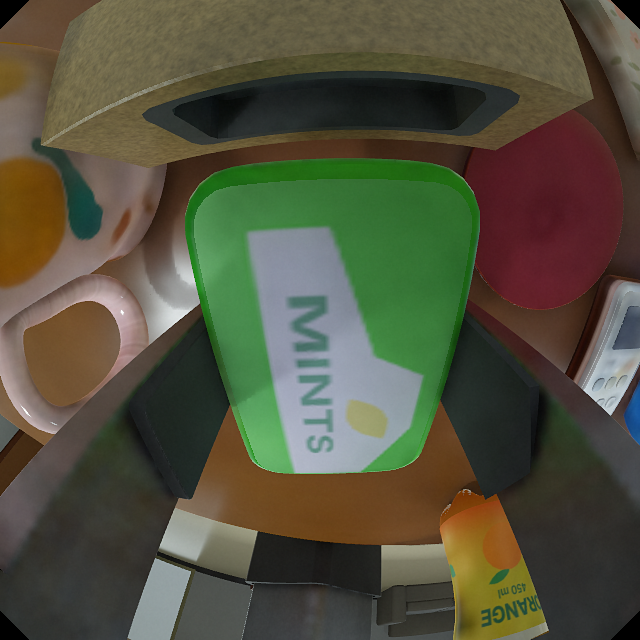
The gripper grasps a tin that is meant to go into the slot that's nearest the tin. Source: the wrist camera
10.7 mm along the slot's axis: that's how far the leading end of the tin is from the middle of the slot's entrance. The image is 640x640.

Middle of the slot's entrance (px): [328, 106]
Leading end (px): [331, 158]
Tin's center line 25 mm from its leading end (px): [334, 283]
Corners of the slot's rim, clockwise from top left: [164, 109], [493, 92], [453, 132], [216, 140]
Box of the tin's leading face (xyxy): [197, 161, 465, 172]
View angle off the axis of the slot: 65°
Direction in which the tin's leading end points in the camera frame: [-0.04, -0.85, -0.52]
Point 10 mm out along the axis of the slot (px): [329, 155]
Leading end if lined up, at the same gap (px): [329, 158]
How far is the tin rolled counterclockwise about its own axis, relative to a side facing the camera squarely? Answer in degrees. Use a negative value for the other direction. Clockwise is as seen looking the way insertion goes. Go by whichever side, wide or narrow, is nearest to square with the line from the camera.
-1
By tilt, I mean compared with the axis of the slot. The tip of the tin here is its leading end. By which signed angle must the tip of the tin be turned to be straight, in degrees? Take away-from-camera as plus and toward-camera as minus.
+16°
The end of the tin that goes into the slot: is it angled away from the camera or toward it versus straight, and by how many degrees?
Toward the camera, 16°
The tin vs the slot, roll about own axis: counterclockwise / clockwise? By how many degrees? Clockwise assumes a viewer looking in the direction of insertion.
5° clockwise
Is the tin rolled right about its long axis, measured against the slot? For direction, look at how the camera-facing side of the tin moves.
Yes
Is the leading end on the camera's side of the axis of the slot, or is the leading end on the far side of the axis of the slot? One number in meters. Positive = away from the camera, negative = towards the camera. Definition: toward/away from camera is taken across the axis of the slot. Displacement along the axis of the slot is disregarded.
0.0001
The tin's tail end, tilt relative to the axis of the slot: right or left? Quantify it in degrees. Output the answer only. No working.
0°
